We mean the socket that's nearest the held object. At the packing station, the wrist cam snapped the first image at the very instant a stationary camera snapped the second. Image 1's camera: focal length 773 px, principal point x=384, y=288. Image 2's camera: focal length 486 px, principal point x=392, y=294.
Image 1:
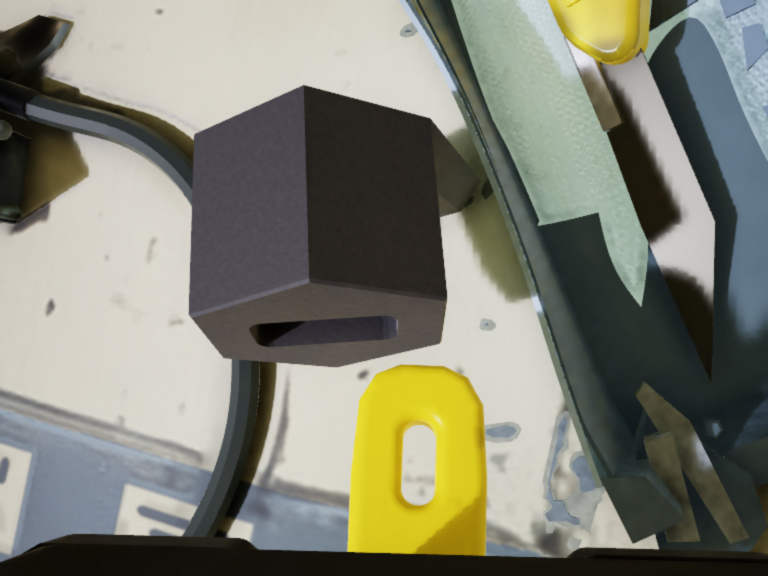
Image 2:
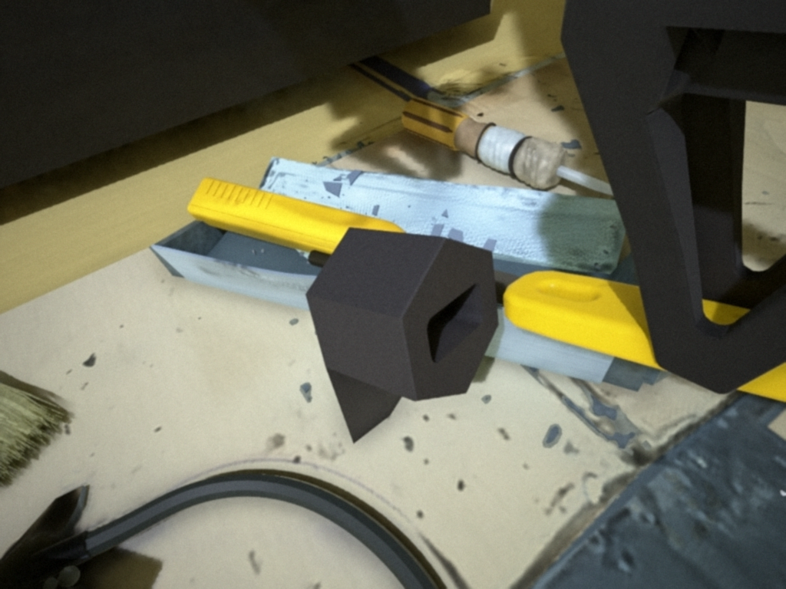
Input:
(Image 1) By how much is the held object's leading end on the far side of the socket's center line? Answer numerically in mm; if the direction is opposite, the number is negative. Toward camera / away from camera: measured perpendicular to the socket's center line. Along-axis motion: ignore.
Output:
-3

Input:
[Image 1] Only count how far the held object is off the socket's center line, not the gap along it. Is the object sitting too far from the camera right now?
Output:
No

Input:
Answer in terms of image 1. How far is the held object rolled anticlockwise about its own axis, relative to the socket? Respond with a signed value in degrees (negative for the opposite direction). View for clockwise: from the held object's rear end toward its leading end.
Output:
0

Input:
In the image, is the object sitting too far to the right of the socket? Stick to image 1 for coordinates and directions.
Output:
Yes

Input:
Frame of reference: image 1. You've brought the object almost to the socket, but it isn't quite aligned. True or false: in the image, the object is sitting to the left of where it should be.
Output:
False

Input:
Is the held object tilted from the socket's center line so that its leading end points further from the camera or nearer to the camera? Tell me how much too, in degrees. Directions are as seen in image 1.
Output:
0 degrees

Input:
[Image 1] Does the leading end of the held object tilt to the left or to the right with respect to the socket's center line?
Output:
right

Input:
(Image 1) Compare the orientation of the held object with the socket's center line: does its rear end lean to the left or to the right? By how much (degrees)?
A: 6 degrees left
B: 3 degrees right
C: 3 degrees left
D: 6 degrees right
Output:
A
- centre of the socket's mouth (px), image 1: x=325, y=332
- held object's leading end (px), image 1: x=422, y=369
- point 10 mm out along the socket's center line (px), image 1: x=327, y=381
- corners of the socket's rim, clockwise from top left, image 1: x=245, y=324, x=397, y=314, x=398, y=338, x=259, y=347
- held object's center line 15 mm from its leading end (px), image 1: x=419, y=449
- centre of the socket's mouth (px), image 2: x=457, y=321
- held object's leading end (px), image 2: x=514, y=292
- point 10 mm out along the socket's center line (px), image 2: x=486, y=328
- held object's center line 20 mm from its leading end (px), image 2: x=575, y=307
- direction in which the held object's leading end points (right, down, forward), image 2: [-0.68, -0.21, 0.71]
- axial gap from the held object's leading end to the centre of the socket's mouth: 9 mm
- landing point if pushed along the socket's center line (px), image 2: x=487, y=288
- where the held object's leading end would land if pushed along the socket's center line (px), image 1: x=418, y=321

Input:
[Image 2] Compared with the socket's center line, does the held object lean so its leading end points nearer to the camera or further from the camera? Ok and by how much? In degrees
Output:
5 degrees further

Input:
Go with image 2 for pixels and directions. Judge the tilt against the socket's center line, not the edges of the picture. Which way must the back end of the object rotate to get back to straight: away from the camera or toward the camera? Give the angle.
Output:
Away from the camera, 5°
